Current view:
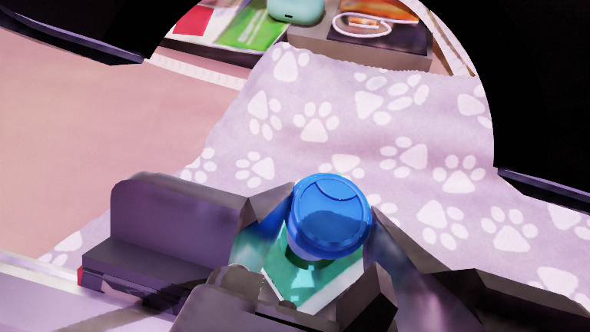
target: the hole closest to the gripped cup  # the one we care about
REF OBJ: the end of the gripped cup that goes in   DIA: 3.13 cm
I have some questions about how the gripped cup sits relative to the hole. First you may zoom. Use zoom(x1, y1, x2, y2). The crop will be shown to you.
zoom(250, 140, 400, 290)
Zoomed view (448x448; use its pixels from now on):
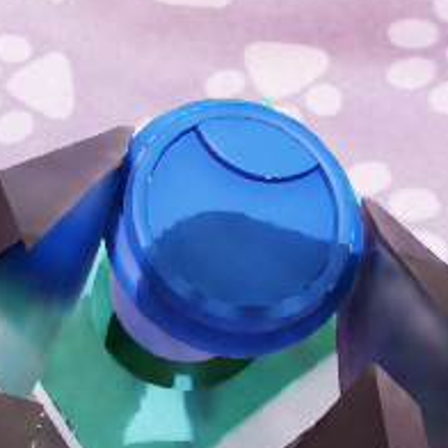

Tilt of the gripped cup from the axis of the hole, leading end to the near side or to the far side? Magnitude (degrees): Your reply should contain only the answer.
far side, 9°

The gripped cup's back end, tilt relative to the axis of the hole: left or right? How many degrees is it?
right, 12°

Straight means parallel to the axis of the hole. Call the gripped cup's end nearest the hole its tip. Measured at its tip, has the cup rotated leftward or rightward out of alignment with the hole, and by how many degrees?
Leftward, 12°

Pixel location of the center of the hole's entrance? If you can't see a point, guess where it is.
(183, 295)

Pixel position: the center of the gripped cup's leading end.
(182, 286)

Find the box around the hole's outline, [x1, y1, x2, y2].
[91, 212, 276, 390]

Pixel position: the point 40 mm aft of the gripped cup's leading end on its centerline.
(236, 217)

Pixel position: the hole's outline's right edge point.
(276, 290)

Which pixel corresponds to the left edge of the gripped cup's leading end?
(108, 287)

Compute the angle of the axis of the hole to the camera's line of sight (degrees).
22°

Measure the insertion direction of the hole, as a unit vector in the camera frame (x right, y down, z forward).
[0.07, 0.57, 0.82]

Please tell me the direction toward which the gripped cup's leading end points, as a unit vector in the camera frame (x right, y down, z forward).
[-0.15, 0.44, 0.88]

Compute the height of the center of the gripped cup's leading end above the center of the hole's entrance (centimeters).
0.46 cm

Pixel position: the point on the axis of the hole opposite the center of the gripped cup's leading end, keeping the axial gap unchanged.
(182, 286)

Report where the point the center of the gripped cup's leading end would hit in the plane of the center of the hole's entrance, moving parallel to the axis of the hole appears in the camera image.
(183, 296)
